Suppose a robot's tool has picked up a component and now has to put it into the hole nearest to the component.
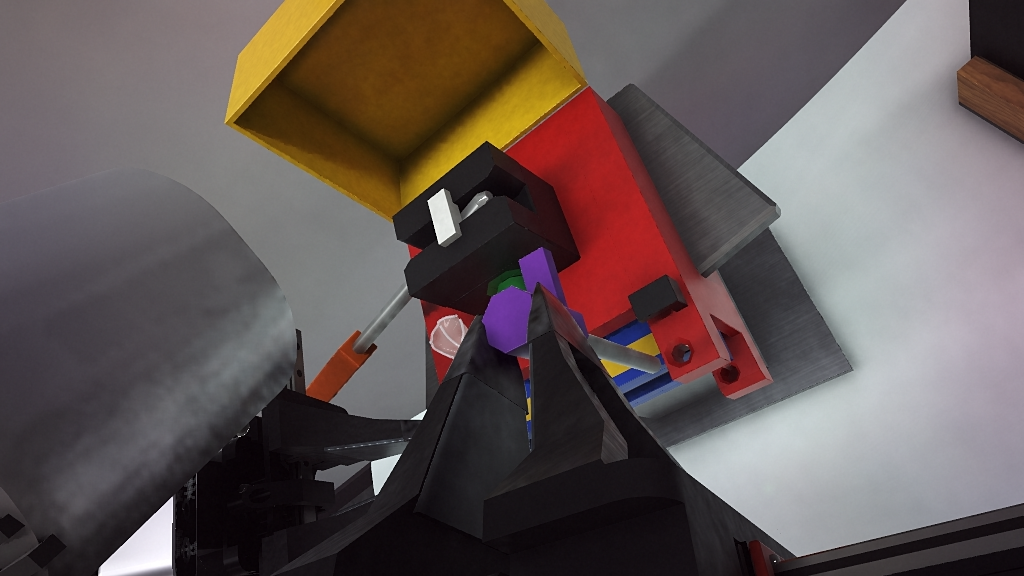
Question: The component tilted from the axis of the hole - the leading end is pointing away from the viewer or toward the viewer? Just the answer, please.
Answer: Away

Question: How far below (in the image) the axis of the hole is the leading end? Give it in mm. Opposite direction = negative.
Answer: 8

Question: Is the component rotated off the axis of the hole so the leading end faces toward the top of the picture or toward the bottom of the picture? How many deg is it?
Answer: 1° up
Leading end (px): (658,366)
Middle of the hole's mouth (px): (679,352)
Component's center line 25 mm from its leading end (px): (629,357)
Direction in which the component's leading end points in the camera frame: [0.58, 0.23, 0.78]
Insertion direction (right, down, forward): [0.60, 0.24, 0.76]
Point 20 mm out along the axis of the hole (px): (657,343)
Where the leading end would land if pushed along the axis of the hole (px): (672,371)
